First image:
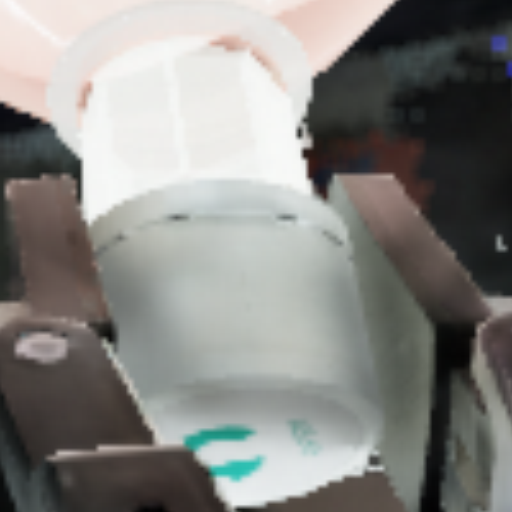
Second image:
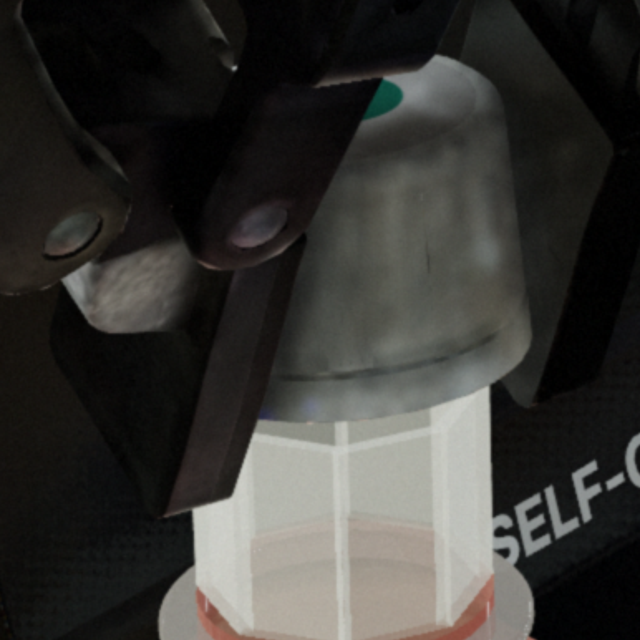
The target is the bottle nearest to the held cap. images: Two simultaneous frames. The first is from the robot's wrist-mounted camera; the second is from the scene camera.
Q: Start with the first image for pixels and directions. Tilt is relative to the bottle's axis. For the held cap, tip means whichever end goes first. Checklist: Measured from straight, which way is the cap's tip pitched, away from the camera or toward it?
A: The tip is pitched 4° toward the camera.
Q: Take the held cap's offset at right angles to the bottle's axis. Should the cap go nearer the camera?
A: No
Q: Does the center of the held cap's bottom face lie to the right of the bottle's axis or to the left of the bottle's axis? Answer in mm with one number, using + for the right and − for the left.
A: +0.4
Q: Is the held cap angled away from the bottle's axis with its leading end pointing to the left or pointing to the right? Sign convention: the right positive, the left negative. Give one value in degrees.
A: 0
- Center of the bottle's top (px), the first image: [200, 240]
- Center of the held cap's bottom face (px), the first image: [206, 255]
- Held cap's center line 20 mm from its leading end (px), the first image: [233, 421]
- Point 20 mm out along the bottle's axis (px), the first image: [225, 394]
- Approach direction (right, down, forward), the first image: [-0.02, -0.69, 0.73]
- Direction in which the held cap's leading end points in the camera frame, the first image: [-0.03, -0.74, 0.67]
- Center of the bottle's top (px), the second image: [339, 382]
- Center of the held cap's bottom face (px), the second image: [350, 354]
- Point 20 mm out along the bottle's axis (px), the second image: [329, 174]
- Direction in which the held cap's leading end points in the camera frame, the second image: [0.09, 0.91, 0.41]
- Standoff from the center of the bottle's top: 3.6 mm
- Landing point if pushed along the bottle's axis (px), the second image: [352, 391]
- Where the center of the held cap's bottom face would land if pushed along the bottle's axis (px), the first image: [202, 229]
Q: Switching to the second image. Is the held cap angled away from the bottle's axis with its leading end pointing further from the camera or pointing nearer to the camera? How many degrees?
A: Nearer, 3 degrees
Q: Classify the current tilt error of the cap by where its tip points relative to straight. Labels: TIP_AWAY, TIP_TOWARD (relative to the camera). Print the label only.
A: TIP_TOWARD
